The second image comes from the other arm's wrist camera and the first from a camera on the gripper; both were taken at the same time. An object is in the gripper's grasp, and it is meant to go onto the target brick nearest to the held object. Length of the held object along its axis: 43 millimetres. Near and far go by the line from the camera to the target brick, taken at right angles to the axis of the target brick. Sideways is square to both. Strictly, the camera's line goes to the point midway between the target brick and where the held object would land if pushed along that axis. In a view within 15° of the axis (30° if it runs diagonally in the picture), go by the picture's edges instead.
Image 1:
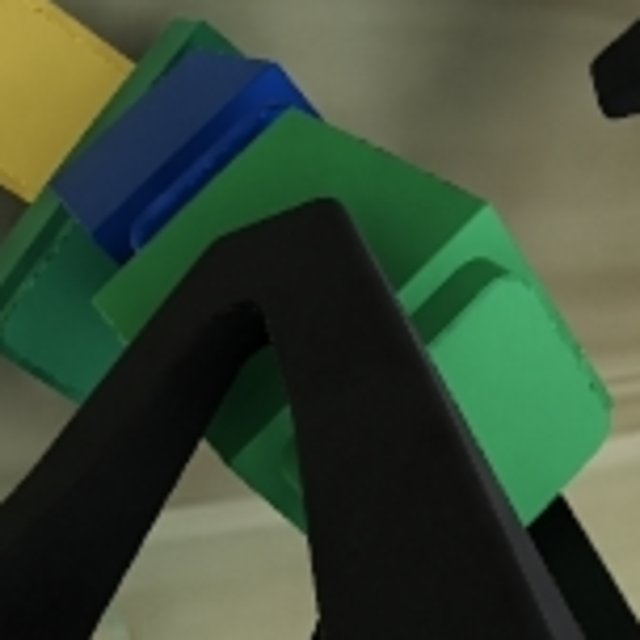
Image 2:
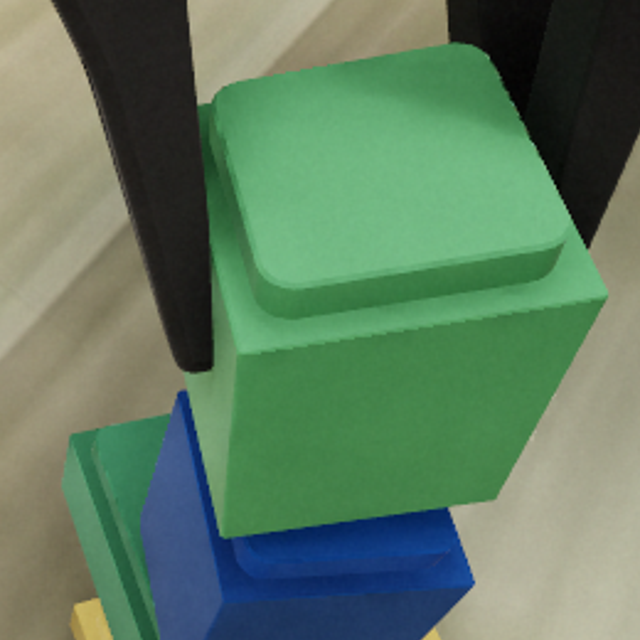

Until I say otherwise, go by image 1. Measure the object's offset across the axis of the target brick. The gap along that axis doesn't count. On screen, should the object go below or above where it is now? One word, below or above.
above

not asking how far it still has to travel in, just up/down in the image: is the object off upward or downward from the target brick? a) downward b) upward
a

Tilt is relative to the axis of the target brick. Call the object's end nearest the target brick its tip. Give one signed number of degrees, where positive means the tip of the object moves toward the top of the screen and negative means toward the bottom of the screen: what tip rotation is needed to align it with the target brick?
-7.1

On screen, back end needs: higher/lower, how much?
Higher, 7.1°

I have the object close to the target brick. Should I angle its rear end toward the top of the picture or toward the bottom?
Top

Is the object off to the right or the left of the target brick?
It's off to the left.

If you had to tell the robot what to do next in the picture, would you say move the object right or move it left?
I'd say move it right.

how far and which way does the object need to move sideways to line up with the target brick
2.9 mm right

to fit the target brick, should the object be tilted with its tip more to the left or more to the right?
right

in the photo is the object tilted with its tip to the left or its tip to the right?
left

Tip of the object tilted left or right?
Left
